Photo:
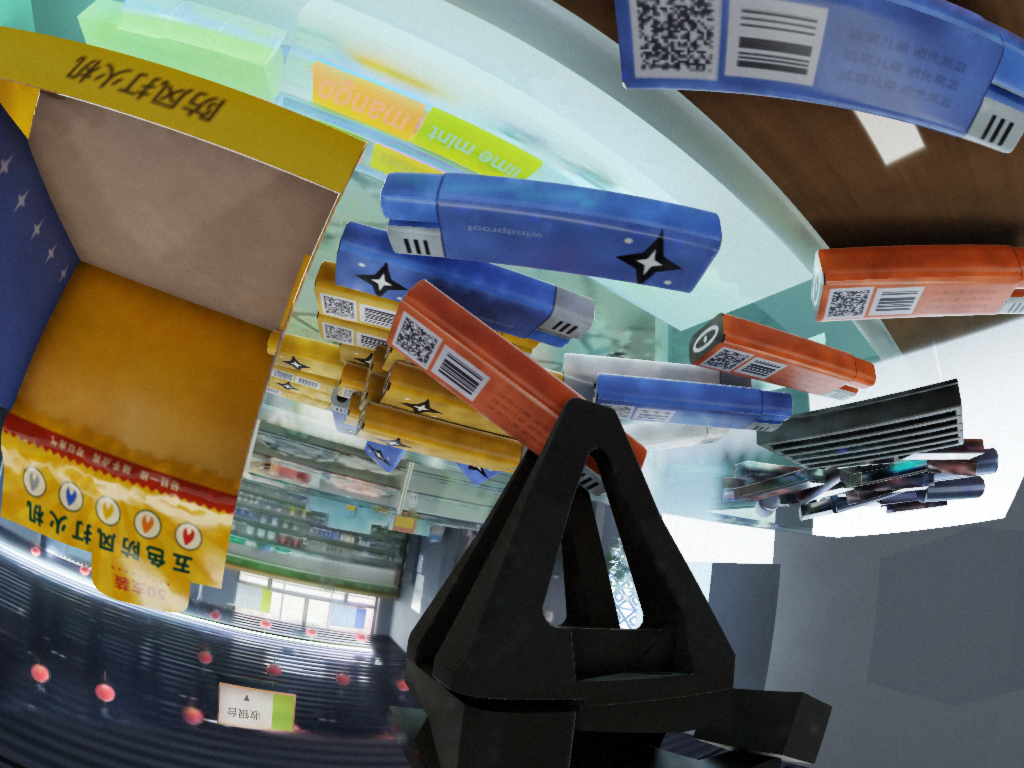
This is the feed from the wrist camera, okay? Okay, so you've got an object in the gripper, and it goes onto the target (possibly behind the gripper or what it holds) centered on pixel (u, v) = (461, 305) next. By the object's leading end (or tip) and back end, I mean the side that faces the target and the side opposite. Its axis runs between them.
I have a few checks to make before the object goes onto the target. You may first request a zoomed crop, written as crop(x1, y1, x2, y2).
crop(190, 10, 790, 610)
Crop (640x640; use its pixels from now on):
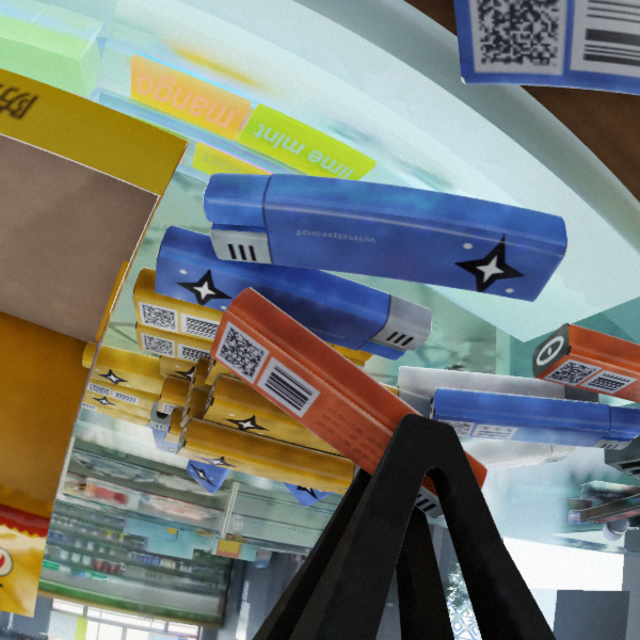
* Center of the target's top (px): [289, 315]
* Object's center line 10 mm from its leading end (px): [341, 420]
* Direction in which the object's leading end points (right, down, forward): [0.44, -0.66, 0.61]
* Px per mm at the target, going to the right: 3.4
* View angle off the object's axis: 51°
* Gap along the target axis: 21.0 mm
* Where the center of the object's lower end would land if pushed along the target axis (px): [366, 330]
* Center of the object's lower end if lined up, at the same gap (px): [275, 380]
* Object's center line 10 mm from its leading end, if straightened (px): [352, 430]

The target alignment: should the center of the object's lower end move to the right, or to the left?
Left

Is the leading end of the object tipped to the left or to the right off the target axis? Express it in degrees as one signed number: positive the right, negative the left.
21

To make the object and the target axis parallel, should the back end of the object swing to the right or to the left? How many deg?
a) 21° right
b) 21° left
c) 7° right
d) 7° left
a

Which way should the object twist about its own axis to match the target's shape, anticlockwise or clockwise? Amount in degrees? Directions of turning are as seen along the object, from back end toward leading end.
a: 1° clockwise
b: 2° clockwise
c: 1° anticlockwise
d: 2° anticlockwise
b

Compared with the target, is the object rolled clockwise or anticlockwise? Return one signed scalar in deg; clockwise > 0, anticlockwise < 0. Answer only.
-2

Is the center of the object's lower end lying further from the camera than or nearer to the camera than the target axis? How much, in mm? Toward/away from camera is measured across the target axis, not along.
Further, 1.2 mm

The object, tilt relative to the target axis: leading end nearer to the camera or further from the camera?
Further

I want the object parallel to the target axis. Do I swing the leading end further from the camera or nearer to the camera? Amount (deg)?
Nearer, 20°
